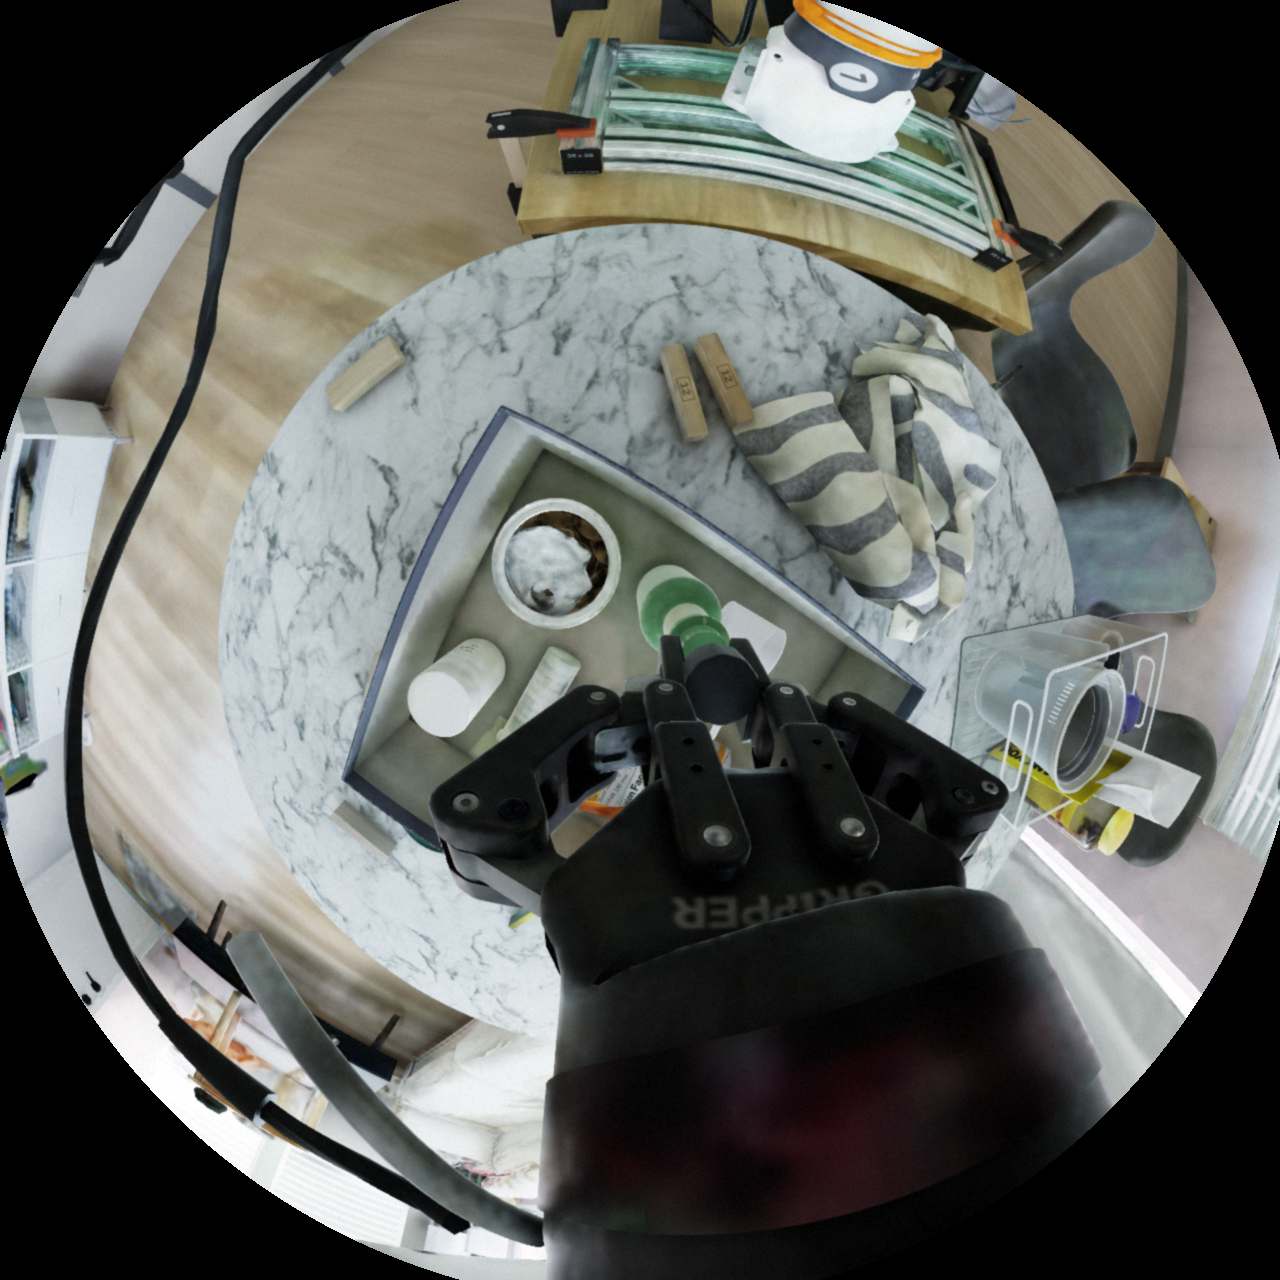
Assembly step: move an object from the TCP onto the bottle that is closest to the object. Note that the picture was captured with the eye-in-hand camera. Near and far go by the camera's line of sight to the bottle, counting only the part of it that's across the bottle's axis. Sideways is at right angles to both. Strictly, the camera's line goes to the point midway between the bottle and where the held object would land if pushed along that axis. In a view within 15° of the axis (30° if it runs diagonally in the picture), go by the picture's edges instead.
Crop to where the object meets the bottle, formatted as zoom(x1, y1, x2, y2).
zoom(610, 570, 760, 720)
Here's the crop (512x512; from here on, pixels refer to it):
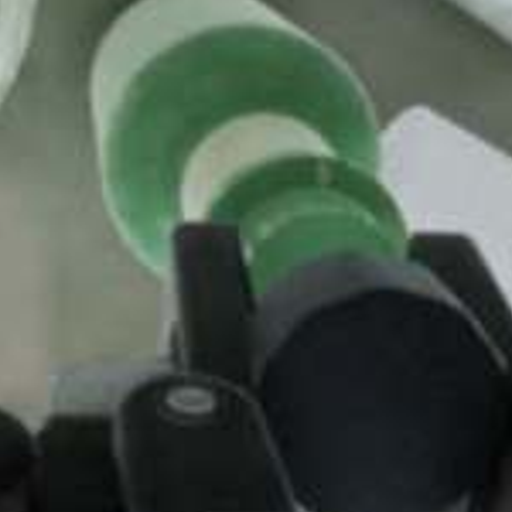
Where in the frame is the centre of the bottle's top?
(324, 296)
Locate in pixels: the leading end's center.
(354, 363)
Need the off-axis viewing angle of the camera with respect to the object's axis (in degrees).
20.8 degrees
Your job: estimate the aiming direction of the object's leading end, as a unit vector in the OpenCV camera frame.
[-0.01, -0.24, 0.97]
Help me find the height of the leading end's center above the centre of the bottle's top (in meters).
0.0372 m
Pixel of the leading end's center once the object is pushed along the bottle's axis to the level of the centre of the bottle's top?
(296, 264)
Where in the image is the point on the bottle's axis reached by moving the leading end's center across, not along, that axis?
(387, 402)
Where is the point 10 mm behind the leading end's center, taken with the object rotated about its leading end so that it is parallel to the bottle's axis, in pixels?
(374, 398)
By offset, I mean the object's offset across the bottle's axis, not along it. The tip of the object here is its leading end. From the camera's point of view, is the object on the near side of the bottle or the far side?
The near side.
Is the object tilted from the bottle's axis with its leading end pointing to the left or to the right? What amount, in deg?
Right, 0.7 degrees
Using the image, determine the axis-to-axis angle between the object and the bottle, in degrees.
0.8 degrees
